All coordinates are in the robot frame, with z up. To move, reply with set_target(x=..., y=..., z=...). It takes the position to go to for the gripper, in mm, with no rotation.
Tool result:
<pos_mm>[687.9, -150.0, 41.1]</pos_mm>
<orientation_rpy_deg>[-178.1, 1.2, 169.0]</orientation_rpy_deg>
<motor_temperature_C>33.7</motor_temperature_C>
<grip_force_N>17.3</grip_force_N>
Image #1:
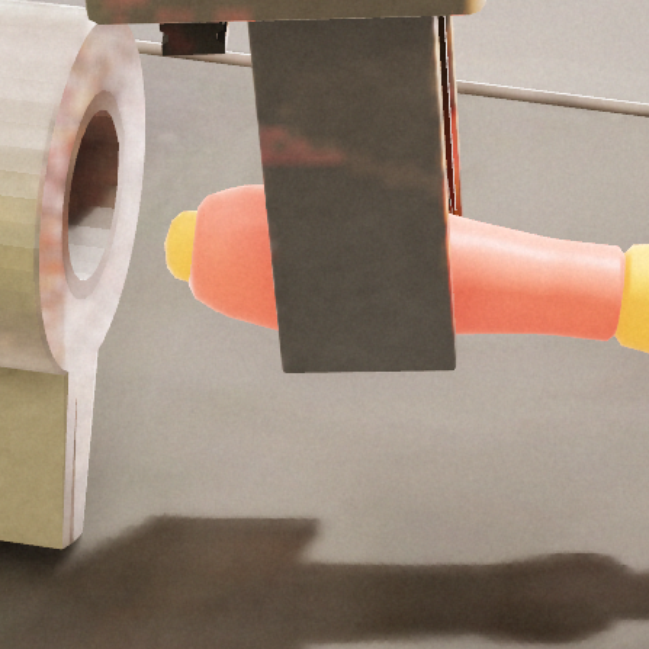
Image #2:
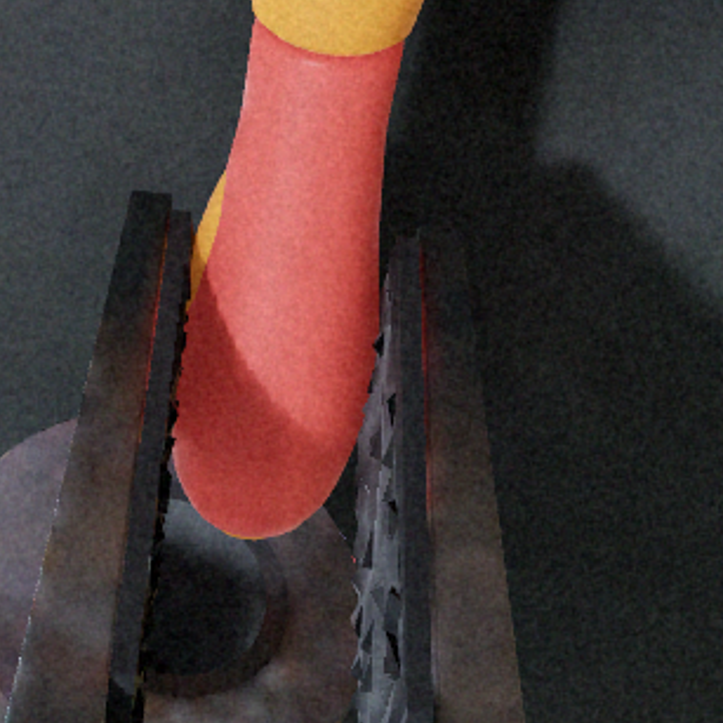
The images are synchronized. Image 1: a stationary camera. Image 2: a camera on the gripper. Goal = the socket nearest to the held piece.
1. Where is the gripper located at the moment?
[687.9, -150.0, 41.1]
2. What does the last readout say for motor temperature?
33.7 C
